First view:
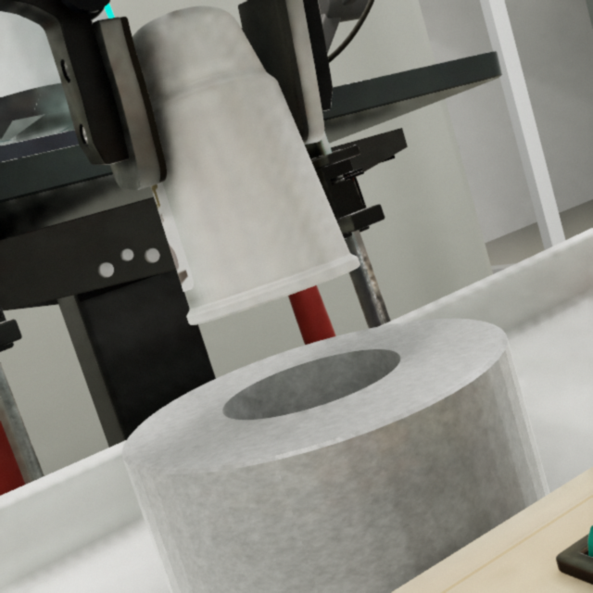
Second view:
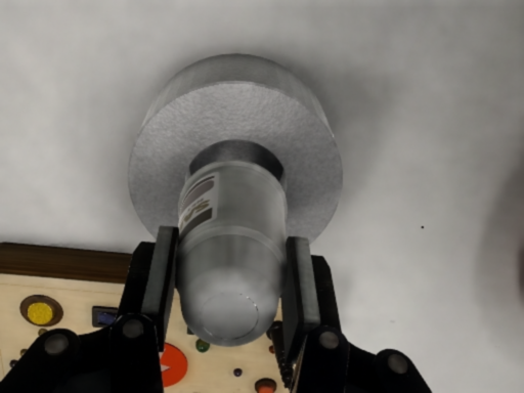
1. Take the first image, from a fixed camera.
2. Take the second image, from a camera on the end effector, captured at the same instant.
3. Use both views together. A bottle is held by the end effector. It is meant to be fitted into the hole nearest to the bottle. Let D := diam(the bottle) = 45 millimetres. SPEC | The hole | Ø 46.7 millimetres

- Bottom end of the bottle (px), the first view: (275, 295)
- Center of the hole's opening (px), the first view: (310, 381)
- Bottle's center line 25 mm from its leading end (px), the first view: (242, 200)
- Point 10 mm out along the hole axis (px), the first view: (299, 344)
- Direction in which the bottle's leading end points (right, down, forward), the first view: [0.33, 0.94, 0.05]
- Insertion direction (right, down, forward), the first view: [0.29, 0.95, 0.13]
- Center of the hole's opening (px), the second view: (236, 186)
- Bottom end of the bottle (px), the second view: (233, 209)
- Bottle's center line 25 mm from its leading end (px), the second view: (232, 239)
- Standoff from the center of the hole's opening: 24 mm
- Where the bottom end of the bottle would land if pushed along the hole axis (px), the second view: (233, 182)
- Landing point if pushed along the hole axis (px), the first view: (303, 383)

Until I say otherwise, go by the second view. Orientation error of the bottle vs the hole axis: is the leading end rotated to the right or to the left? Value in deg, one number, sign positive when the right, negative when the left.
-0.6

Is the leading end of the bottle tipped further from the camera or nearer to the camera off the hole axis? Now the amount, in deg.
Further, 4.8 degrees

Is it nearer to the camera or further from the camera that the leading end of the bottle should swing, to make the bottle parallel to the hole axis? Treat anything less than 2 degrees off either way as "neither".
Nearer

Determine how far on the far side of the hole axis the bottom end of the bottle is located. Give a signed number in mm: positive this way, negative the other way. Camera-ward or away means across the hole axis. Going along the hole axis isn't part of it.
-2

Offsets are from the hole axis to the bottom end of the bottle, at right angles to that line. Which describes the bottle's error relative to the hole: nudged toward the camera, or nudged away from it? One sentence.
It's nudged toward the camera.

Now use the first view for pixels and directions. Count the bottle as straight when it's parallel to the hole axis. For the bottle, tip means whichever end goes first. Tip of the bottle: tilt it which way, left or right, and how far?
1.9° to the left

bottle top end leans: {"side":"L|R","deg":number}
{"side":"L","deg":1.9}
